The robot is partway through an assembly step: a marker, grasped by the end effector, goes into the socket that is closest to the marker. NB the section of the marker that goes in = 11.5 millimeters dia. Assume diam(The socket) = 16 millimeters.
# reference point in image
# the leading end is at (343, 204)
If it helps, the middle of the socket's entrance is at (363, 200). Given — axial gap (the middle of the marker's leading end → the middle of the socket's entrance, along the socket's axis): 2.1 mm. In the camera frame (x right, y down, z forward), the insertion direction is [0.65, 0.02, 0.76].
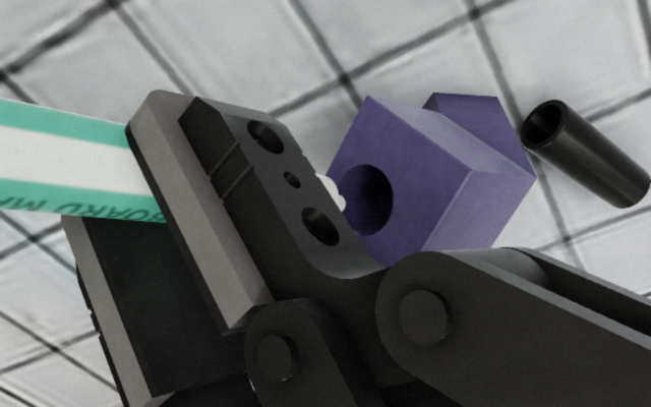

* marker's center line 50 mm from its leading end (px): (156, 177)
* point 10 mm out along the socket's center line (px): (334, 199)
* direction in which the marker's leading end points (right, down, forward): [0.63, 0.09, 0.77]
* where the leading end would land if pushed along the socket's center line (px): (349, 205)
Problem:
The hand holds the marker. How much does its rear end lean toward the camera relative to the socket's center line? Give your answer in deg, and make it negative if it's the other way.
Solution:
+1
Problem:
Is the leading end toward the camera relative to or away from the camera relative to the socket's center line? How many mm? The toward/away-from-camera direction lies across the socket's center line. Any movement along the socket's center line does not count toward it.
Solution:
away, 4 mm
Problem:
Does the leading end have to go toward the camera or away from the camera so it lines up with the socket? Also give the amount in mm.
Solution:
toward, 4 mm
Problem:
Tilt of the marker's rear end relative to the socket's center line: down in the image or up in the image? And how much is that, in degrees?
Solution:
up, 4 deg
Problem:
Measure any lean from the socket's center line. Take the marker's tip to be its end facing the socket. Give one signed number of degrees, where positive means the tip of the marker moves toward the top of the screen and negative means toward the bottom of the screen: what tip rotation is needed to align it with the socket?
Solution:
4
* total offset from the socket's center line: 4 mm
